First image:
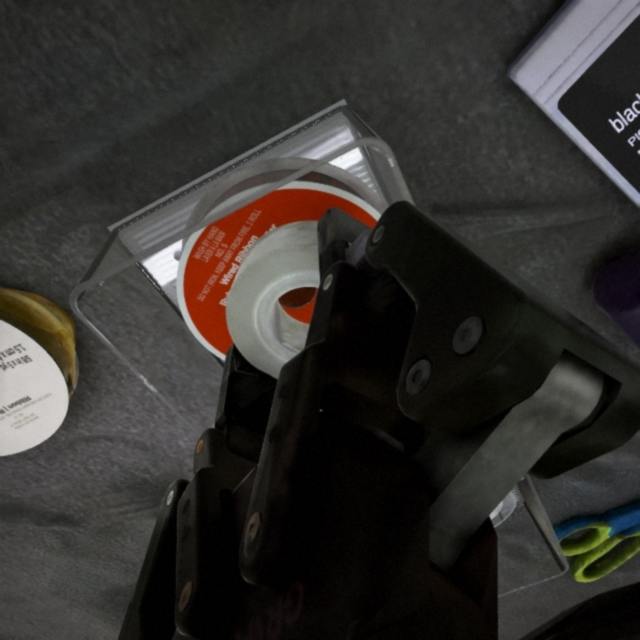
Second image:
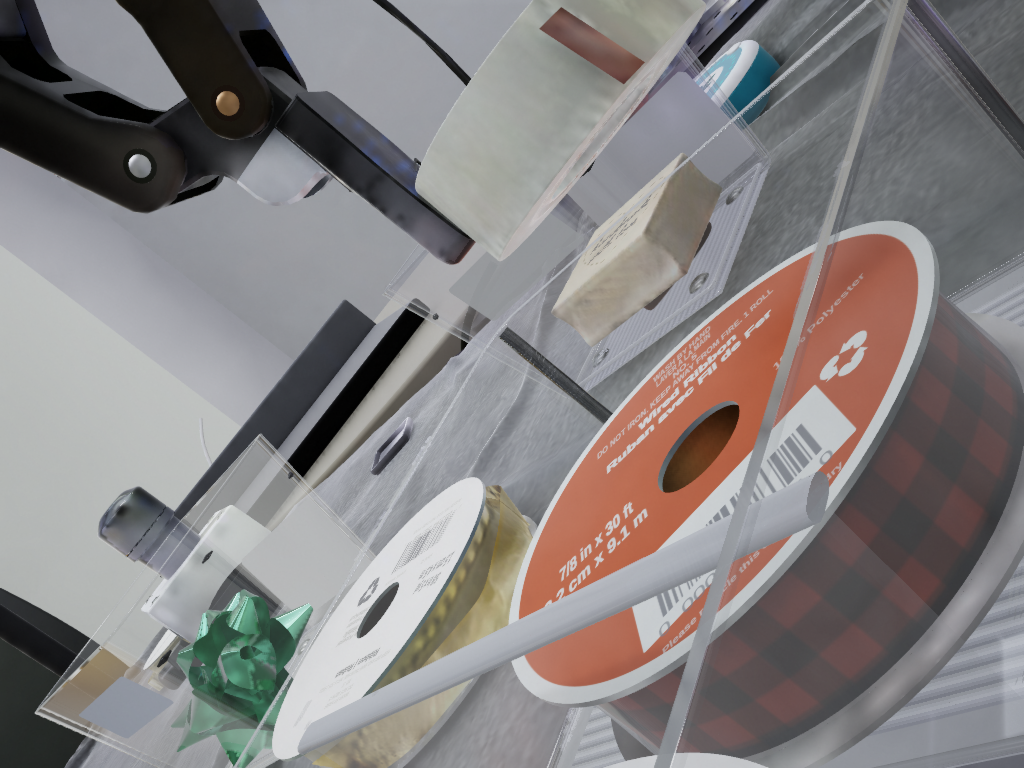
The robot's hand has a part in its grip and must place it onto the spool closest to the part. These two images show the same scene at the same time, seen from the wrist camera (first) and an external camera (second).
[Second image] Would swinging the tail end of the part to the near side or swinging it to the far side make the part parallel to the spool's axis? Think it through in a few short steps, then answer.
If it were straight, the part would be seen about 83° from end-on
It's seen about 94° from end-on
Its tail end leans 94 - 83 = 11° to the far side, so its leading end points to the near side
=> near side
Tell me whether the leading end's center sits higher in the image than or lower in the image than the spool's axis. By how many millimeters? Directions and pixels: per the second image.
28.7 mm higher
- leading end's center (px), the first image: [320, 293]
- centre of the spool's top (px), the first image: [294, 290]
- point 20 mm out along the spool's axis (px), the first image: [298, 318]
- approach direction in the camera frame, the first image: [-0.12, -0.60, 0.79]
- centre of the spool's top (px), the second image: [696, 445]
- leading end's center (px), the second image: [602, 136]
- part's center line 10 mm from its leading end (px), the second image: [556, 97]
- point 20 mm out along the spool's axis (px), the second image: [609, 372]
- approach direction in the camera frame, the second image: [0.76, 0.62, 0.20]
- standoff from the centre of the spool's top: 45.7 mm
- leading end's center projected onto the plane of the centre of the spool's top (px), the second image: [799, 311]
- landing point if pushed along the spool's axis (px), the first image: [307, 230]
